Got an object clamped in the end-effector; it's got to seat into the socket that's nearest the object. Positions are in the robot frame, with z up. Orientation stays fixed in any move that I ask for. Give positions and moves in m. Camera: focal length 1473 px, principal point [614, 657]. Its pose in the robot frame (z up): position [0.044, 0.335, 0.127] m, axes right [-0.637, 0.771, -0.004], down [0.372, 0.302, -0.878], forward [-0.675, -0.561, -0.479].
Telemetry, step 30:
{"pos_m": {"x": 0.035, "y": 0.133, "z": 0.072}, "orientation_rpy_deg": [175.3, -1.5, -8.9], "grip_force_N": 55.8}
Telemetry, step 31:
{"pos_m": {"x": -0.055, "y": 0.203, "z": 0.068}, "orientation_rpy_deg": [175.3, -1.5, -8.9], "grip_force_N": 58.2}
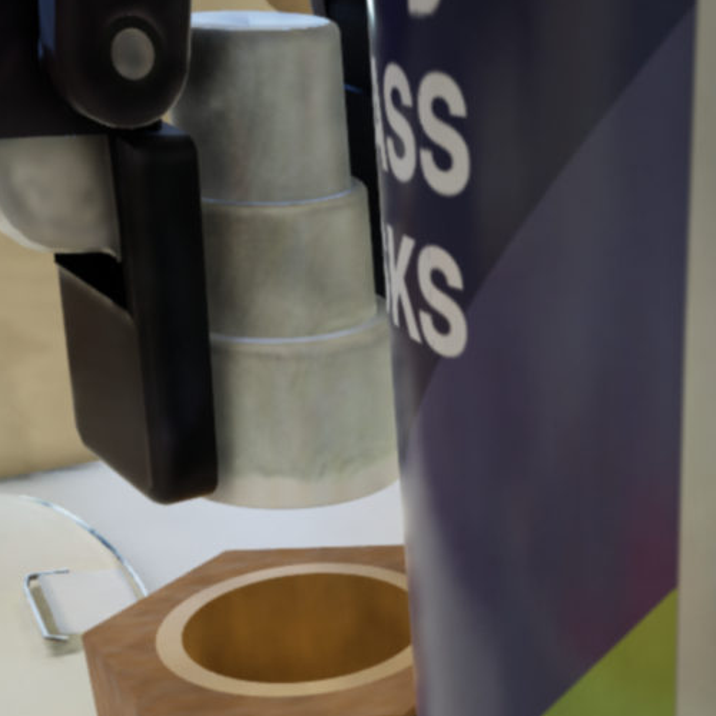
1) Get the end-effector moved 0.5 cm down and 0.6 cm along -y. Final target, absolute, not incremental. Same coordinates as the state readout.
{"x": -0.055, "y": 0.197, "z": 0.063}
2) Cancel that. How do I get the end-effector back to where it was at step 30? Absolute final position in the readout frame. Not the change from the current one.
{"x": 0.035, "y": 0.133, "z": 0.072}
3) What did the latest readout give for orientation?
[175.3, -1.5, -8.9]
